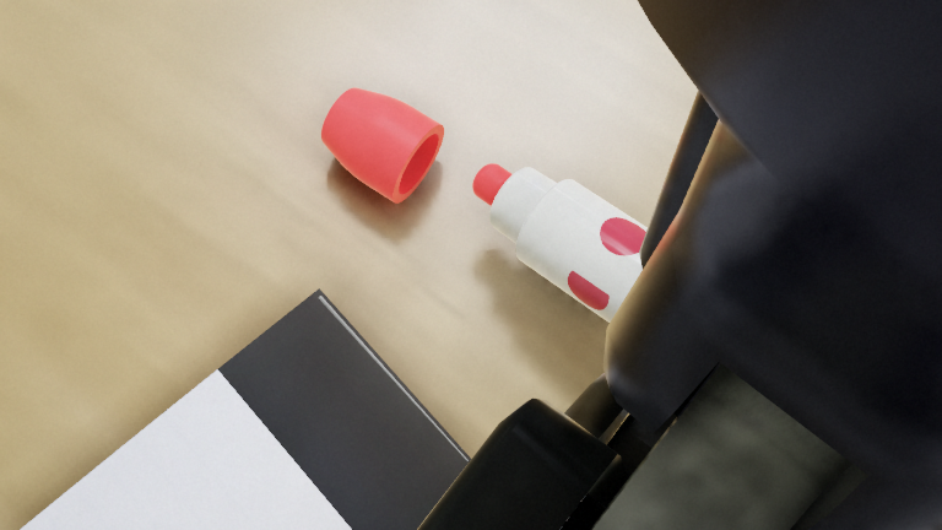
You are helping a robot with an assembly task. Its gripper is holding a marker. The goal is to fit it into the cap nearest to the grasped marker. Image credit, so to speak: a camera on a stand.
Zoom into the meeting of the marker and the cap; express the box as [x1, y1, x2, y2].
[320, 10, 650, 340]
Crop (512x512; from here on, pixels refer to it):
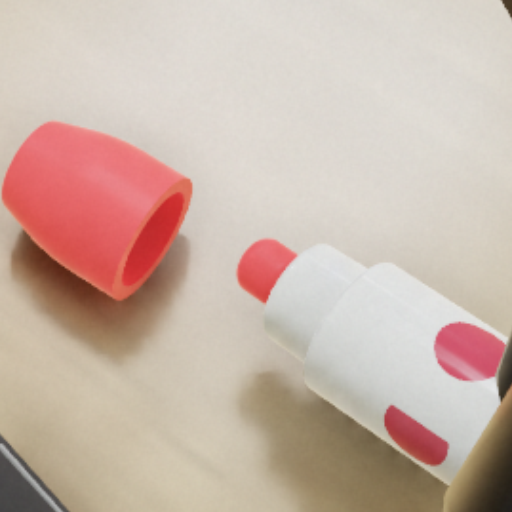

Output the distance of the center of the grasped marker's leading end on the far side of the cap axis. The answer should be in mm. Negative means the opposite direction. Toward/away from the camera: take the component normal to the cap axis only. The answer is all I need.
-7.5

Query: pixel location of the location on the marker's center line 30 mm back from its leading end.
(455, 396)

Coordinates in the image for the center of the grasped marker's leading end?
(248, 257)

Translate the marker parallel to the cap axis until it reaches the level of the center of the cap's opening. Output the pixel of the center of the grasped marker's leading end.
(157, 201)

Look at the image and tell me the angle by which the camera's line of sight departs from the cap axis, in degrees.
75°

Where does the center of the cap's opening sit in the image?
(153, 239)

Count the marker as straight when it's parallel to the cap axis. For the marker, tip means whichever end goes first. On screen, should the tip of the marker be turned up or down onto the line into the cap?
down

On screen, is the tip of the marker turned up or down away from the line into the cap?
up

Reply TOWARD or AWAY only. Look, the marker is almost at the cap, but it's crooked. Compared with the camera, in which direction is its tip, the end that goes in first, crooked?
AWAY

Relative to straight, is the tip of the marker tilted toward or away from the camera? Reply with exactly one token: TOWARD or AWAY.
AWAY

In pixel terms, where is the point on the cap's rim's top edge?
(181, 192)
